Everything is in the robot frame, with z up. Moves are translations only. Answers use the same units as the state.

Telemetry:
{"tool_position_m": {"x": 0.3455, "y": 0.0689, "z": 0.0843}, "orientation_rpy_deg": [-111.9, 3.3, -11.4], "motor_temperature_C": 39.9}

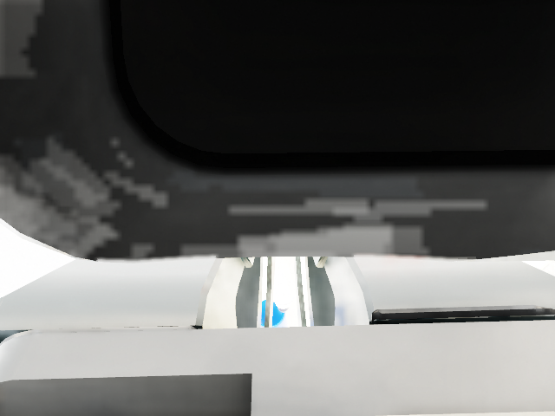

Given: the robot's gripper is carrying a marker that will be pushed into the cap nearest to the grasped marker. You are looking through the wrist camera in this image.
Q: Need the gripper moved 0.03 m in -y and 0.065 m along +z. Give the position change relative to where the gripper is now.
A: {"x": 0.0000, "y": -0.0300, "z": 0.0650}
